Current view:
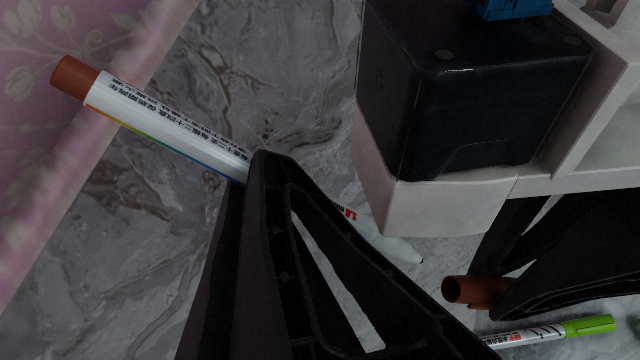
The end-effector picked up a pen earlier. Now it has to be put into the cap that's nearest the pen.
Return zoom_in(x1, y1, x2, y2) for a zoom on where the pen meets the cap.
zoom_in(350, 170, 510, 330)
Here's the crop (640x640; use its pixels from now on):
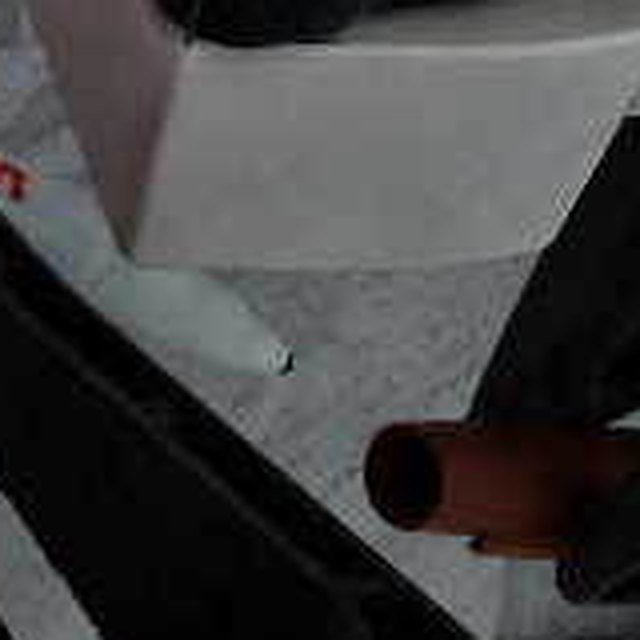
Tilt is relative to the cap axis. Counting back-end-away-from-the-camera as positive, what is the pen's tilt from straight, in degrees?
-6.8 degrees
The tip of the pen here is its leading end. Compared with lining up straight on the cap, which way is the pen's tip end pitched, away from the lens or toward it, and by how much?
Away from the lens, 6.8°
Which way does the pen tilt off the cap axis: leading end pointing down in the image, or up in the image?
Down
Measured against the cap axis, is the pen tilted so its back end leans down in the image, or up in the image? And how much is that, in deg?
Up, 16.4°
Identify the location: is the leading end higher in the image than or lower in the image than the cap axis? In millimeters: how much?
Higher, 9.9 mm
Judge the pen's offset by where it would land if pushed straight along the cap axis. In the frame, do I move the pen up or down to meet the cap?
down
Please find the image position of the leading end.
(289, 367)
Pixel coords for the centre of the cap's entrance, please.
(402, 475)
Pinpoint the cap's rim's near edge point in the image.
(438, 479)
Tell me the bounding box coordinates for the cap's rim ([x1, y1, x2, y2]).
[367, 427, 438, 524]
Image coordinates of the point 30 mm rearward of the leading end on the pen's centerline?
(69, 251)
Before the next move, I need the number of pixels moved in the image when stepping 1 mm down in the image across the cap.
10.3
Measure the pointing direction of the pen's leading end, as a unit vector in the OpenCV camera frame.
[0.77, 0.44, 0.47]
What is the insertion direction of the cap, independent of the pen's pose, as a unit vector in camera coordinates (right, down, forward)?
[0.88, 0.15, 0.46]
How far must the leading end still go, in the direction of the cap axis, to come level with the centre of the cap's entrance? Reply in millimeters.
16.3 mm
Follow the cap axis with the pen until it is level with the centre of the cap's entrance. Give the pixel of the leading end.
(411, 375)
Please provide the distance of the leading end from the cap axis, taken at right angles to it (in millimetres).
10.1 mm
